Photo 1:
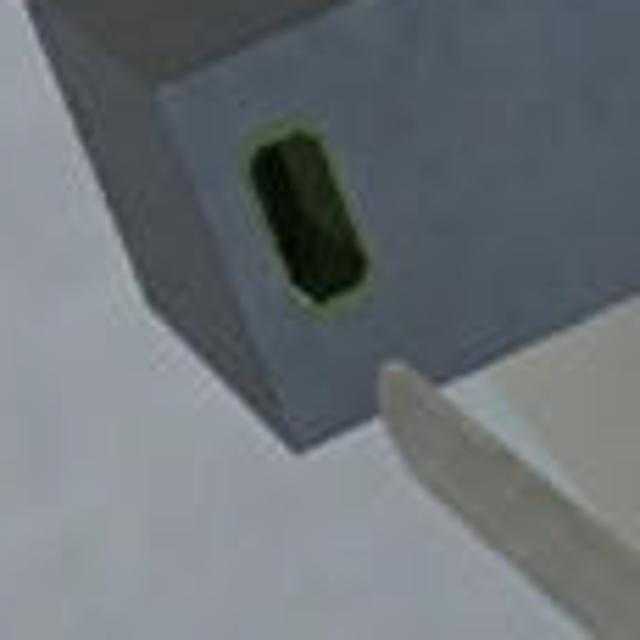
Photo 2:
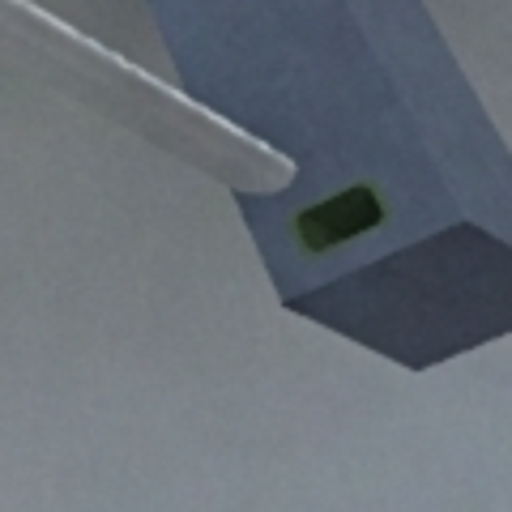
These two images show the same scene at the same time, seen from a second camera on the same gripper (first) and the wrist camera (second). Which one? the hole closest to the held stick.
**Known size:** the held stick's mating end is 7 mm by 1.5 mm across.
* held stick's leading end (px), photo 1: [394, 409]
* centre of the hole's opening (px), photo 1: [308, 218]
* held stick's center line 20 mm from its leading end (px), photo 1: [524, 520]
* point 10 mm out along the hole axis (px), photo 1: [359, 260]
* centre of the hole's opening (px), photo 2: [338, 218]
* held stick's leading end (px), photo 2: [276, 183]
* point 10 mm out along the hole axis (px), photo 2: [298, 195]
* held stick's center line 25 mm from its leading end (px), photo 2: [157, 113]
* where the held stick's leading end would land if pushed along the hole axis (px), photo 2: [378, 240]
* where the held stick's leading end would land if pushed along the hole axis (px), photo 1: [267, 294]
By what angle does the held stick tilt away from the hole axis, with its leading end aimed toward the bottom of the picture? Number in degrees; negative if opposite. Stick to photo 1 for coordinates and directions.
0
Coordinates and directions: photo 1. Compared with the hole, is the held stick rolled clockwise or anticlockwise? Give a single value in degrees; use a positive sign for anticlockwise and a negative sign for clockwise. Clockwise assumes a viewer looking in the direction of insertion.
-4
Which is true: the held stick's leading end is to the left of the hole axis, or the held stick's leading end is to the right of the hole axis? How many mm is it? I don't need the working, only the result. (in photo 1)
2.6 mm left
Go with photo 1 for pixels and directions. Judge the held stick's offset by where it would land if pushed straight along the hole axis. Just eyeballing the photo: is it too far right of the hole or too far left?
It's too far left.
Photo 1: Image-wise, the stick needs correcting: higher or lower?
Higher
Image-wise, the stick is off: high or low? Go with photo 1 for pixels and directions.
Low
